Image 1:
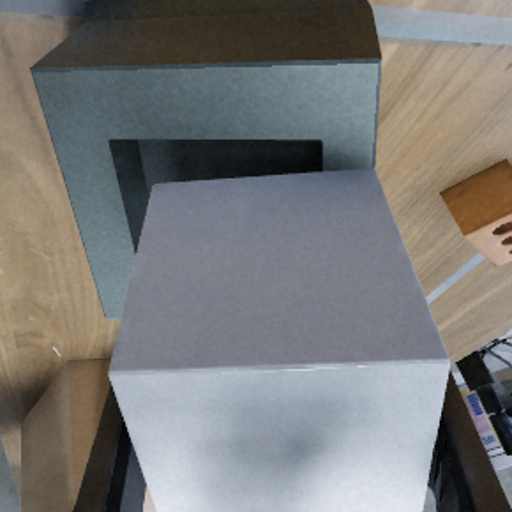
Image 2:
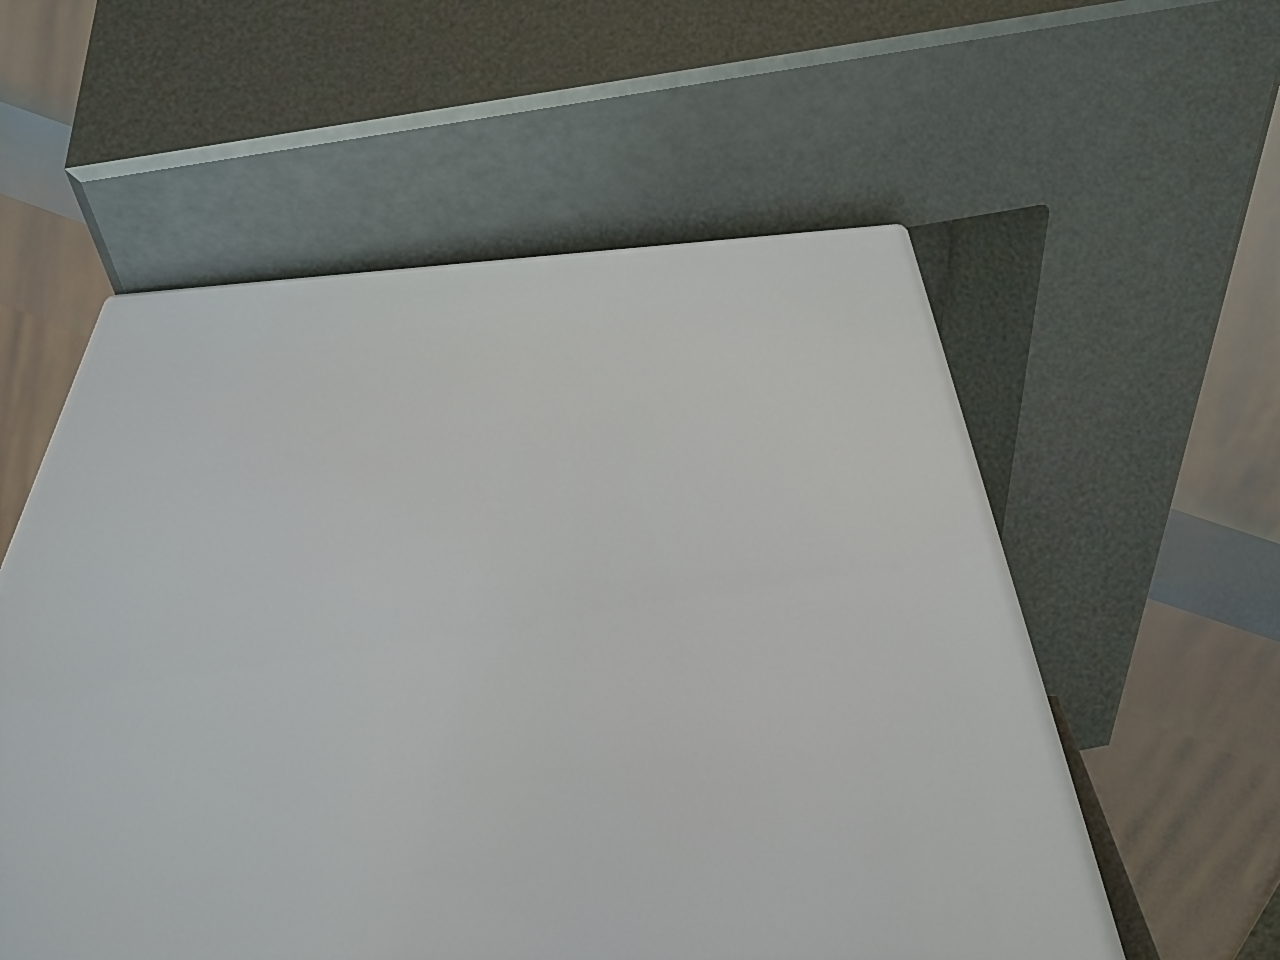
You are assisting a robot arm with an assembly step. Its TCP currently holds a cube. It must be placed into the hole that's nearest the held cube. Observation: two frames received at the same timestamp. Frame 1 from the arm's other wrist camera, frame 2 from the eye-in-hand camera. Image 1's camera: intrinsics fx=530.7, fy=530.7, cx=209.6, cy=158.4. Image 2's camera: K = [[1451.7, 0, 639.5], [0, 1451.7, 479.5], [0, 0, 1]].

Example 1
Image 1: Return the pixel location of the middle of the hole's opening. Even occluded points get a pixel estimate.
(220, 225)
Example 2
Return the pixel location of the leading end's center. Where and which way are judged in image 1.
(268, 257)
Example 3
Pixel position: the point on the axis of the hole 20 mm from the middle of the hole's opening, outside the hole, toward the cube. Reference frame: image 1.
(209, 267)
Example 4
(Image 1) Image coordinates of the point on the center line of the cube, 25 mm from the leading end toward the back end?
(272, 318)
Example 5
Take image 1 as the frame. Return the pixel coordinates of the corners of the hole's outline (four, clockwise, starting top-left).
(107, 139), (322, 139), (321, 302), (143, 290)
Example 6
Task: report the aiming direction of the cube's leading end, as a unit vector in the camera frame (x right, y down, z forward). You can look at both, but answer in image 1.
[0.05, -0.54, 0.84]
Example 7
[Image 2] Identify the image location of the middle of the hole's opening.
(705, 525)
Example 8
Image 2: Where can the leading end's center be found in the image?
(552, 536)
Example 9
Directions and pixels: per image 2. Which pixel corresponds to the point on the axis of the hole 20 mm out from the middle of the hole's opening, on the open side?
(751, 674)
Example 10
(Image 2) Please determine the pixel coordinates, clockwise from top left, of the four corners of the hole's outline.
(314, 328), (1050, 203), (983, 664), (442, 770)
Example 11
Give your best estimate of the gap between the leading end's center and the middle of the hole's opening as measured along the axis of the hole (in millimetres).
5.5
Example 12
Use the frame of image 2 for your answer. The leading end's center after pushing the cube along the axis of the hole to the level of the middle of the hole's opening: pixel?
(544, 497)
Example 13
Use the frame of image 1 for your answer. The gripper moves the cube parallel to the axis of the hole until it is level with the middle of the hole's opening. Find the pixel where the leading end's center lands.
(269, 246)
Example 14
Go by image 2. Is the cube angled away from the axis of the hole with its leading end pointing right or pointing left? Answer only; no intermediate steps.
right
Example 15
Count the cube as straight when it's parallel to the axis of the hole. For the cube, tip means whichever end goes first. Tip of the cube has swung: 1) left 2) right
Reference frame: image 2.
2
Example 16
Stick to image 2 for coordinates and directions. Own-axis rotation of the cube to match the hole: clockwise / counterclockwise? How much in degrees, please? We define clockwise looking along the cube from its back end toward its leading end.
1 degree clockwise
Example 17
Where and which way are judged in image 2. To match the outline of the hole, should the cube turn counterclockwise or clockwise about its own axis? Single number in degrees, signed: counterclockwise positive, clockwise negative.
-1
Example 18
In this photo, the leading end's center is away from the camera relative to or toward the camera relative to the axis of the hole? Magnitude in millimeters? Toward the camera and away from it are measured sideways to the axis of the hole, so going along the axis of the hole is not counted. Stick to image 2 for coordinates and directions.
9.6 mm toward
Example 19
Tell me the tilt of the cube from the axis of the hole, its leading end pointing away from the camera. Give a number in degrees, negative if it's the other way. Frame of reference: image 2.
+1
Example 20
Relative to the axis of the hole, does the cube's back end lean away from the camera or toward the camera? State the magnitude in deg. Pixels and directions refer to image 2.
1 degree toward
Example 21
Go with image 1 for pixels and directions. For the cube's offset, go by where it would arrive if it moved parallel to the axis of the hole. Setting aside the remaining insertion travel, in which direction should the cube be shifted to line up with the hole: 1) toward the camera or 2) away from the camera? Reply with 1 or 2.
1
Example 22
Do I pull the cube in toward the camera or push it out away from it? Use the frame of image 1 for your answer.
Pull it in toward the camera, 4.2 mm.
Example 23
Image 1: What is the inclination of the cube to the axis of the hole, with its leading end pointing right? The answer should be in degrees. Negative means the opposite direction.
-8
